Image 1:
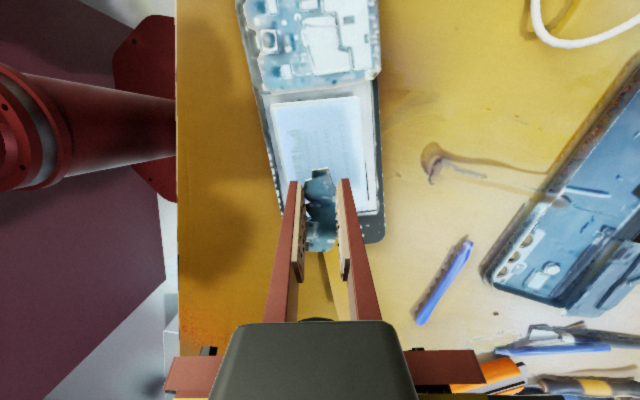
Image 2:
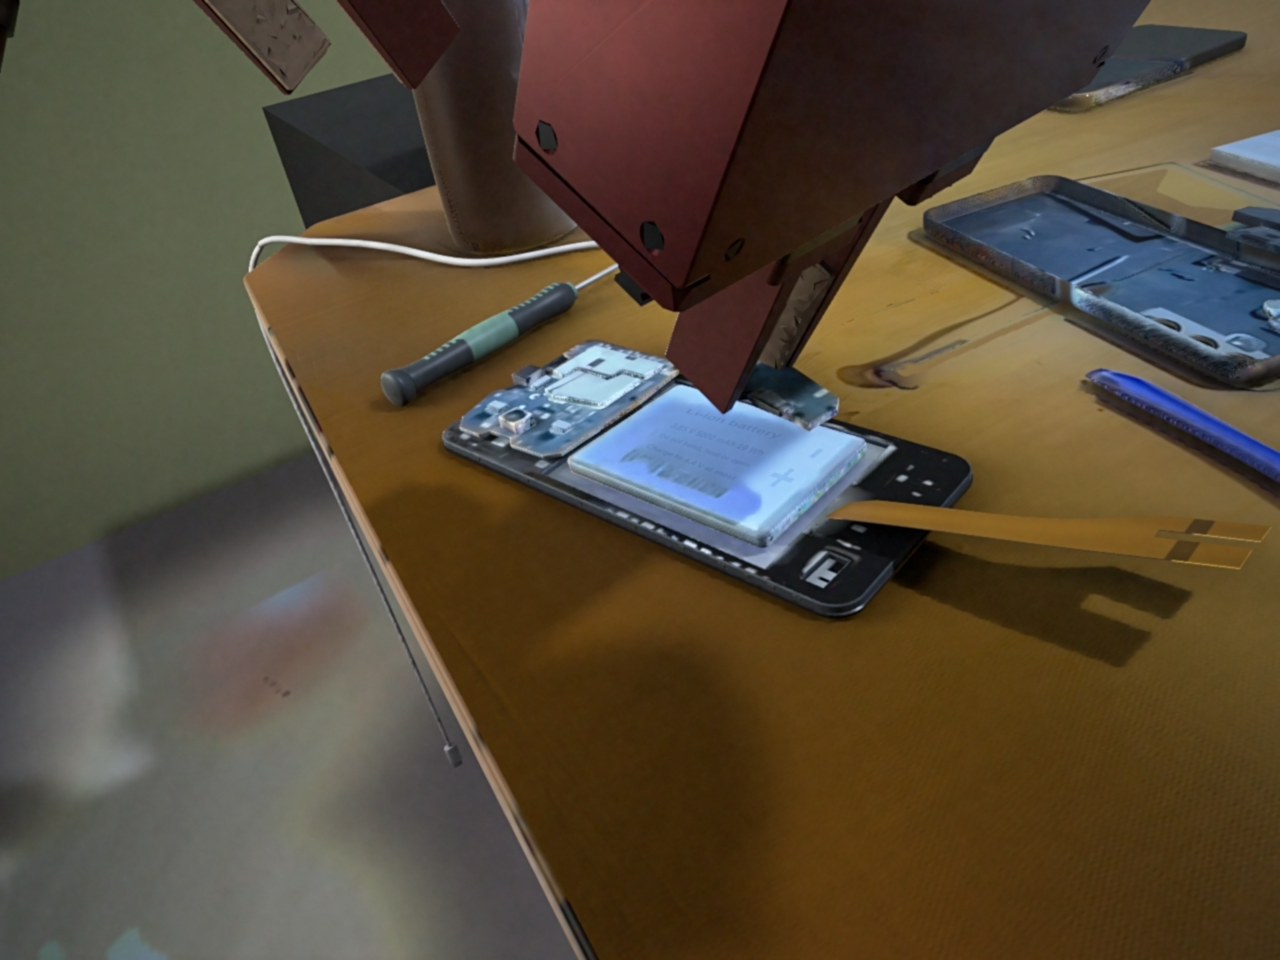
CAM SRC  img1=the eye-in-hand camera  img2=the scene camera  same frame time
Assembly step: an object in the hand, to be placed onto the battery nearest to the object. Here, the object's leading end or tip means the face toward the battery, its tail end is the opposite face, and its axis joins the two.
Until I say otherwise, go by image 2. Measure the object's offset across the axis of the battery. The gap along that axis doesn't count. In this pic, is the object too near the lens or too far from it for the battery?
Too near
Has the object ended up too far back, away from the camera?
No
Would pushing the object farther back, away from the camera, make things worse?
No
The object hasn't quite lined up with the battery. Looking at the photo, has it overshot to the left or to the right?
It has overshot to the right.
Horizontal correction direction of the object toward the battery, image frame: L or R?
L
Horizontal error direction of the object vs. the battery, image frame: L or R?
R
